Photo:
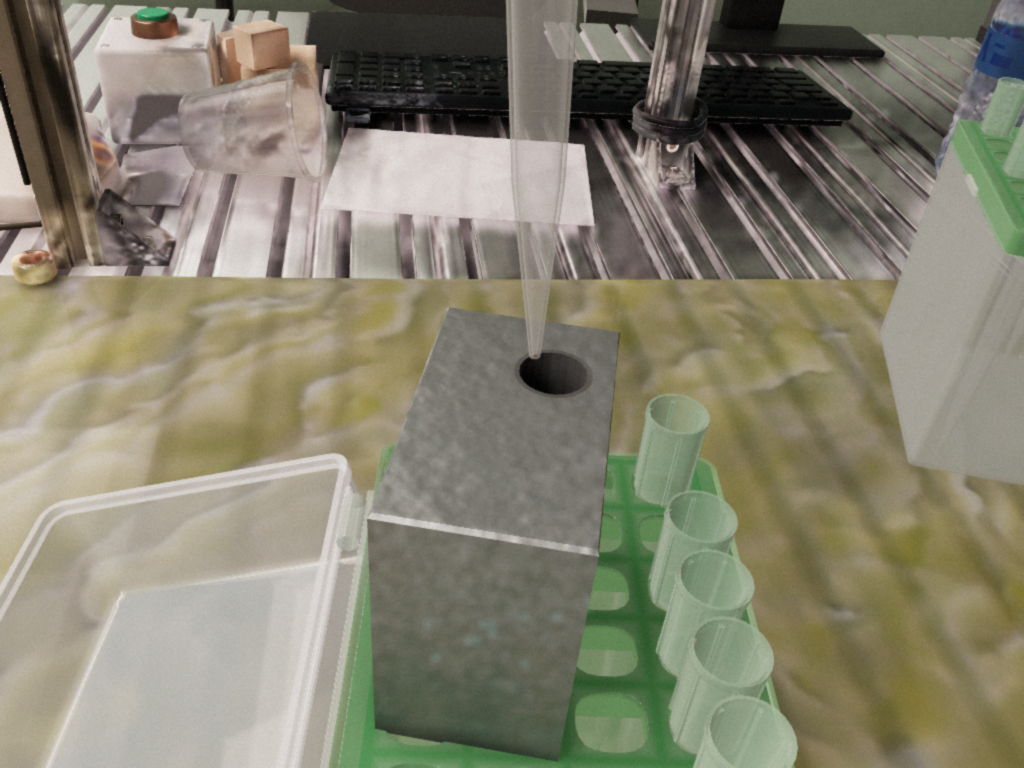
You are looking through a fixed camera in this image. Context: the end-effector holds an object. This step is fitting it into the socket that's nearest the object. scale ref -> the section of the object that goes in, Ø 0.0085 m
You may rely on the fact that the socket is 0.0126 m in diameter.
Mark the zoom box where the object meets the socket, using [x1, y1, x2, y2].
[440, 180, 680, 420]
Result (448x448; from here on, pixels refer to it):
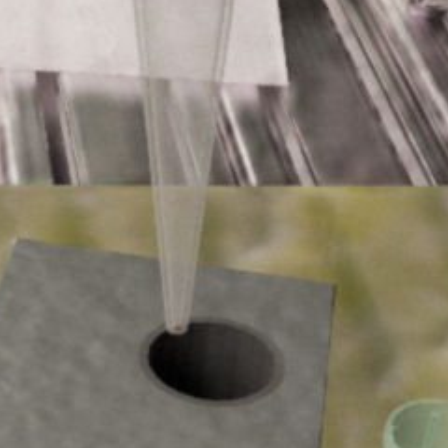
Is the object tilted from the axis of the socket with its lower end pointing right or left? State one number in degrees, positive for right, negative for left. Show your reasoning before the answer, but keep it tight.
Lower end at (177, 328)
30 mm back along its center line: (182, 66)
If it were straight, that would be at (207, 52)
The difference has a component of 23.3 px left
At about 11.53 px/mm, that's 23.3 / 11.53 = 2.0 mm
Its upper end leans asin(2.0 / 30) = 4° that way, so its lower end points right
Final answer: 4
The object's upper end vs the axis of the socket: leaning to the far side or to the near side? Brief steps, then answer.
If it were straight, the object would be seen about 54° from end-on
It's seen about 49° from end-on
Its upper end leans 54 - 49 = 5° to the near side, so its lower end points to the far side
Final answer: Near side
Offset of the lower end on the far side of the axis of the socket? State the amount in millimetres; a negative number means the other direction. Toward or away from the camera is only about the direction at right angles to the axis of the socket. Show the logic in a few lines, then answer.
Lower end at (177, 328), socket at (211, 360)
Gap along the axis ≈ 2.4 mm
Pushed straight in, it lands at (174, 347)
Its miss has a component of 8.5 px to the far side
Scale that way ≈ 6.08 px/mm
Offset = 8.5 / 6.08 = 1.4 mm
Final answer: 1.4
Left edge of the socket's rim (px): (147, 352)
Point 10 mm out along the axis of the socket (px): (222, 276)
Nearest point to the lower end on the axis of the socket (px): (214, 341)
